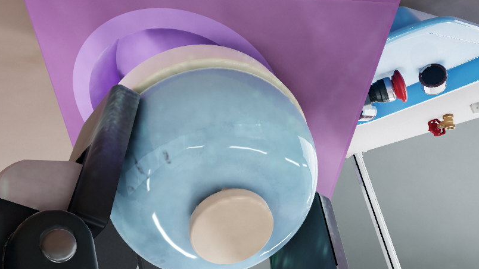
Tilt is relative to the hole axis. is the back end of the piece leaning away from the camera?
no
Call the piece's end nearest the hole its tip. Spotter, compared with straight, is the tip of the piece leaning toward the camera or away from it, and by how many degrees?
Away from the camera, 21°
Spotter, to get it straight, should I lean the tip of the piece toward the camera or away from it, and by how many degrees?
Toward the camera, 21°
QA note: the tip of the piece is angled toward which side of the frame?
Left
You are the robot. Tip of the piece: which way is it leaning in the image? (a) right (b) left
b
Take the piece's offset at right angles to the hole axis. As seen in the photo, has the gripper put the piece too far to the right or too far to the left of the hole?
It has put it too far to the right.
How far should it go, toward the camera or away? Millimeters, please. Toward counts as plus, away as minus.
-4.4 mm
